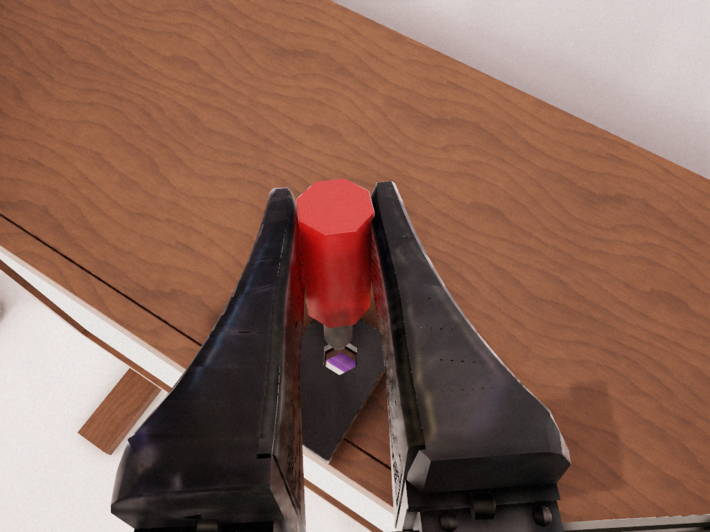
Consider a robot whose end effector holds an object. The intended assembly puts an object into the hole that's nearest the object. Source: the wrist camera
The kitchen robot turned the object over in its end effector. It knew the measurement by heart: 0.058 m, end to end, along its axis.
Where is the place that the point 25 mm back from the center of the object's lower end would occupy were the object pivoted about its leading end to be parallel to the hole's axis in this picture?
[338, 314]
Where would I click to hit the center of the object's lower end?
[338, 344]
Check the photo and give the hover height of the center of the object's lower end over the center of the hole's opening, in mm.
2.0
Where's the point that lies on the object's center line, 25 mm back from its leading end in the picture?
[337, 294]
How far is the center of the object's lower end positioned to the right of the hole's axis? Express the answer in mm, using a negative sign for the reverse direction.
-0.5
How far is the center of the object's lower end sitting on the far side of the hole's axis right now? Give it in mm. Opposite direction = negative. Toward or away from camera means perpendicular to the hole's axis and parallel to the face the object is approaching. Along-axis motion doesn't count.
+3.1
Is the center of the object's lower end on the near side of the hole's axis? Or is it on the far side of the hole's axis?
Far side
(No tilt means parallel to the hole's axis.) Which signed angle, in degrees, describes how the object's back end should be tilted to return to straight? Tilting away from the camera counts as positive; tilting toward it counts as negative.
-13°
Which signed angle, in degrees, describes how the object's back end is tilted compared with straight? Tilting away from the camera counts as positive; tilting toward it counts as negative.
+13°
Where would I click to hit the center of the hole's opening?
[340, 356]
